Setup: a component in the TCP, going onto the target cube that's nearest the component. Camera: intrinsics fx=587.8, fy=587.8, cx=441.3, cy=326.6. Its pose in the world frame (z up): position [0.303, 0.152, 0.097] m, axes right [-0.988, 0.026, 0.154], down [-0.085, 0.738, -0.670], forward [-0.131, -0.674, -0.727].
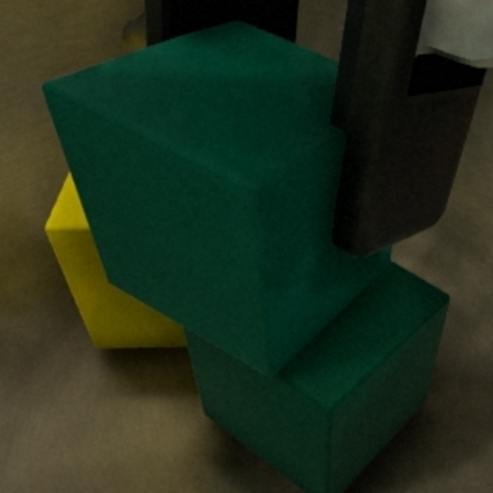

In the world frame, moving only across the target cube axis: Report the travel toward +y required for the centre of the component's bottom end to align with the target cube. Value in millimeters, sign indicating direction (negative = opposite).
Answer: +3.3
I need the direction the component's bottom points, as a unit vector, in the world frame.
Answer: [0.00, 0.01, -1.00]
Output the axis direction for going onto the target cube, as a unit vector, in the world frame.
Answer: [0.00, 0.00, -1.00]
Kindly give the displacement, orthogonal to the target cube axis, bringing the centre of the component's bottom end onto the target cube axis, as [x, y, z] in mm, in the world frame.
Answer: [-9.7, 3.3, 0.0]
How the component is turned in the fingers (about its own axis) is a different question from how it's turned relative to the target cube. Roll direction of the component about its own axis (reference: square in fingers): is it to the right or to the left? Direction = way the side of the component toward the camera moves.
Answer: right
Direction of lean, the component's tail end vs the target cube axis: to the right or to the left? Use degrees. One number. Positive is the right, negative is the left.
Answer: 0
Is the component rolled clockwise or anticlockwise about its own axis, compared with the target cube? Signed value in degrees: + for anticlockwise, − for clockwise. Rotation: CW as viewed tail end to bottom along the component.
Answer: +5
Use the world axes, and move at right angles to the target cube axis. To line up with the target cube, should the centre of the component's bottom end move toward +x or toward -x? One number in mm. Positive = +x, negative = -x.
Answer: -9.7
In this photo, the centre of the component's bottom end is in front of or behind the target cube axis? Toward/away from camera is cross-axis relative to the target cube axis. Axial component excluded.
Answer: behind
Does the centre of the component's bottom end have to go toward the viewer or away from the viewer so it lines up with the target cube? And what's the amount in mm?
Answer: toward, 4.9 mm
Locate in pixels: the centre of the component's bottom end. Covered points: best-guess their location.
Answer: (259, 273)
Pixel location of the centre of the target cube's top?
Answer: (320, 297)
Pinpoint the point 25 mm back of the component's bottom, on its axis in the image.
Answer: (245, 120)
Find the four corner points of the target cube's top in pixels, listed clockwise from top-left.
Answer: (172, 300), (314, 212), (453, 294), (329, 412)
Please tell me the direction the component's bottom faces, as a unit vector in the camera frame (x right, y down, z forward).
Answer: [-0.16, 0.68, 0.72]
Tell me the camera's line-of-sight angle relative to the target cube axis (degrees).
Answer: 45°
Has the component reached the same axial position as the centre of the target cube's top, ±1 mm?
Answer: yes
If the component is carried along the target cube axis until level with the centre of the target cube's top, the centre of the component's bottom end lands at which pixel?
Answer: (259, 276)
